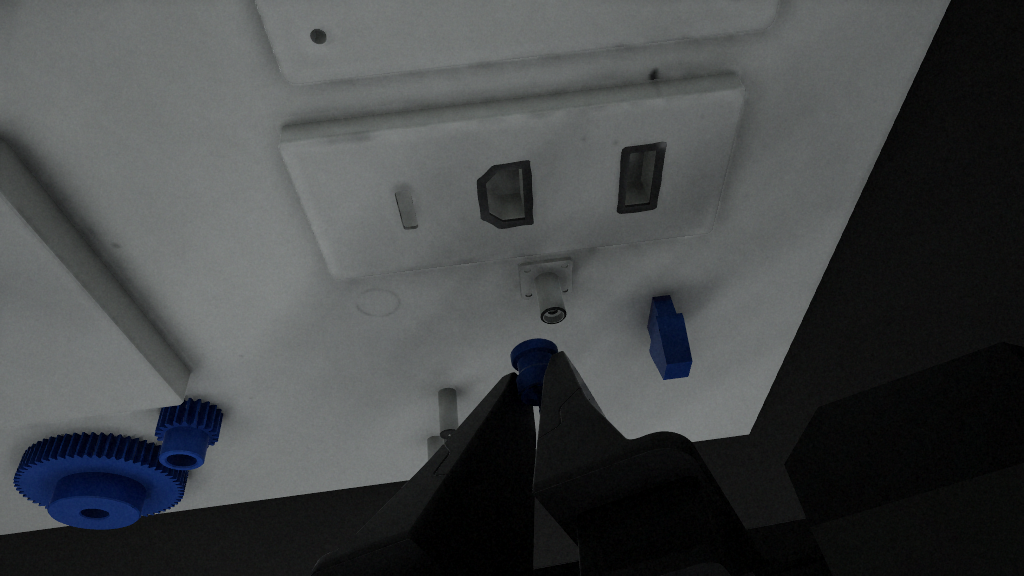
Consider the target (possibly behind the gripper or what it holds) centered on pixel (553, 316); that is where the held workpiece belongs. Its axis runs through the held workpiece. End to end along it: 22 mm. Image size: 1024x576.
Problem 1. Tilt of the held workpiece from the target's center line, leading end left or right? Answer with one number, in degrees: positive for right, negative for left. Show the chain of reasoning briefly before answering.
Leading end at (533, 351)
10 mm back along its center line: (539, 379)
If it were straight, that would be at (538, 379)
The difference has a component of 0.8 px right
At about 3.44 px/mm, that's 0.8 / 3.44 = 0.2 mm
Its back end leans asin(0.2 / 10) = 1° that way, so its leading end points left
Answer: -1

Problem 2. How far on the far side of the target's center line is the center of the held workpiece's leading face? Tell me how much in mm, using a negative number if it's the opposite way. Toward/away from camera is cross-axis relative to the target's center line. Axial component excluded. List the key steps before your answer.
Leading end at (533, 351), target at (553, 316)
Gap along the axis ≈ 14.5 mm
Pushed straight on, it lands at (527, 314)
Its miss has a component of 7.2 px toward the camera
Scale that way ≈ 1.92 px/mm
Offset = 7.2 / 1.92 = 3.8 mm
Answer: -3.8
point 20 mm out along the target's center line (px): (564, 368)
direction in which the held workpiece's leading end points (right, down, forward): [-0.14, -0.76, 0.64]
